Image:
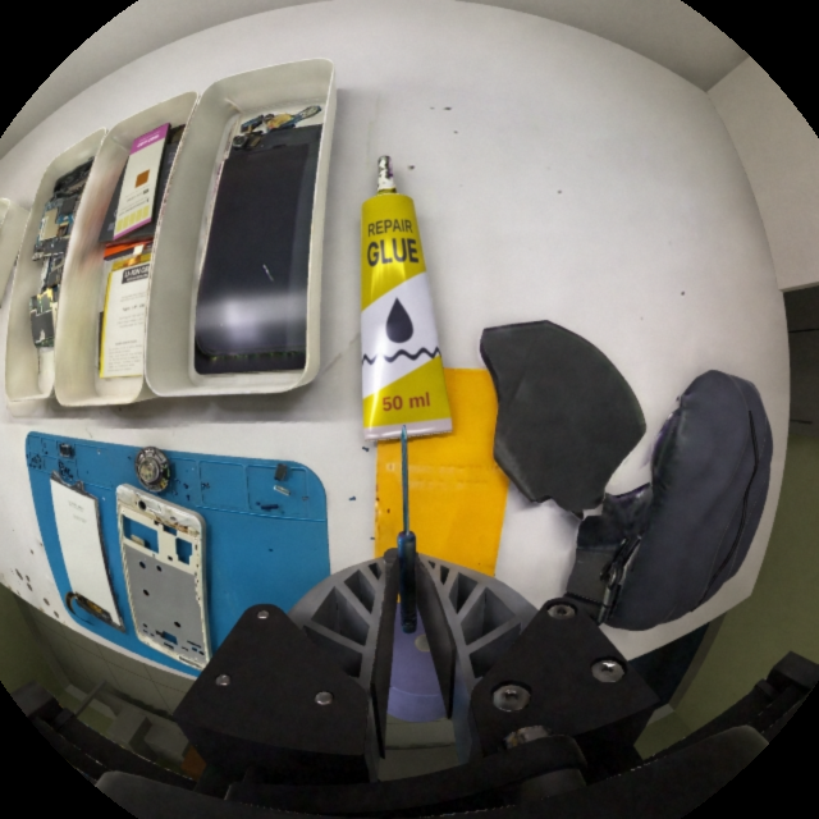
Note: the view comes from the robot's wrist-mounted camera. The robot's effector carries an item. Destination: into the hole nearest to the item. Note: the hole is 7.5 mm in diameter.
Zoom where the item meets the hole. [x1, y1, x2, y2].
[340, 540, 470, 670]
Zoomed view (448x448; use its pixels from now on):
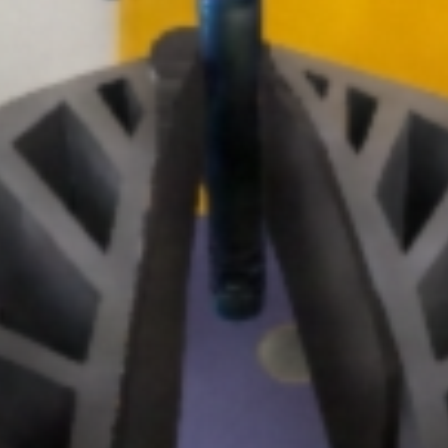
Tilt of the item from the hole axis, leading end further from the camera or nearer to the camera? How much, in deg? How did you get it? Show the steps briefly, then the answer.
Leading end at [238, 305]
30 mm back along its center line: [232, 105]
If it were straight, that would be at [254, 142]
The difference has a component of 37.4 px further from the camera
At about 7.46 px/mm, that's 37.4 / 7.46 = 5.0 mm
Its back end leans asin(5.0 / 30) = 10° that way, so its leading end points nearer to the camera
Answer: 10° nearer
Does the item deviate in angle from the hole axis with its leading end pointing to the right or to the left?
right
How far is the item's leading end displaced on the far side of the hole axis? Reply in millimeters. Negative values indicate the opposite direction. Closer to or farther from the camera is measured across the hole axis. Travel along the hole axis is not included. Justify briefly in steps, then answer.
Leading end at [238, 305], hole at [294, 352]
Gap along the axis ≈ 8.5 mm
Pushed straight in, it lands at [234, 341]
Its miss has a component of 4.0 px further from the camera
Scale that way ≈ 6.85 px/mm
Offset = 4.0 / 6.85 = 0.6 mm
Answer: 0.6
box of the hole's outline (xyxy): [262, 327, 327, 378]
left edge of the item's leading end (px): [210, 303]
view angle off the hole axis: 31°
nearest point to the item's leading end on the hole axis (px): [301, 317]
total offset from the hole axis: 7.1 mm
